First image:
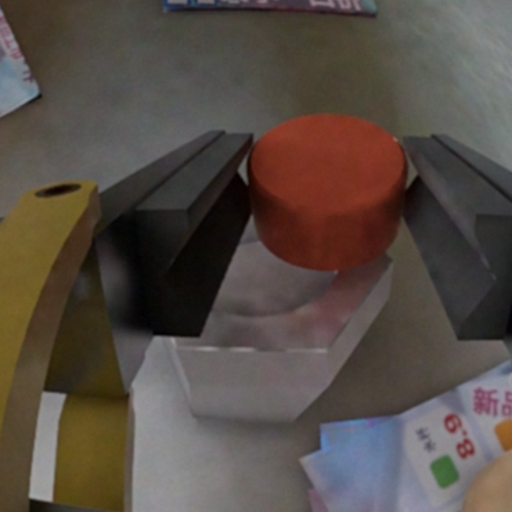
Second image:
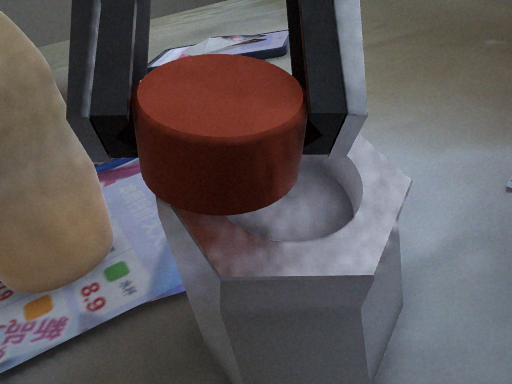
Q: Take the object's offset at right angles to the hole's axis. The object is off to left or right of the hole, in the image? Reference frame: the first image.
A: Right
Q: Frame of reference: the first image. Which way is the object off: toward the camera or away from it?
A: Away from the camera, 3.1 mm.
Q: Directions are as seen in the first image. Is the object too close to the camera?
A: No.
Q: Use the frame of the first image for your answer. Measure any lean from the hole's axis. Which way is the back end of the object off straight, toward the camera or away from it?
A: Toward the camera, by 7°.
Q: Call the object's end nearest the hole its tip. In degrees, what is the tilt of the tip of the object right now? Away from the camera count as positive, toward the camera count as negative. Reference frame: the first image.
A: +7°
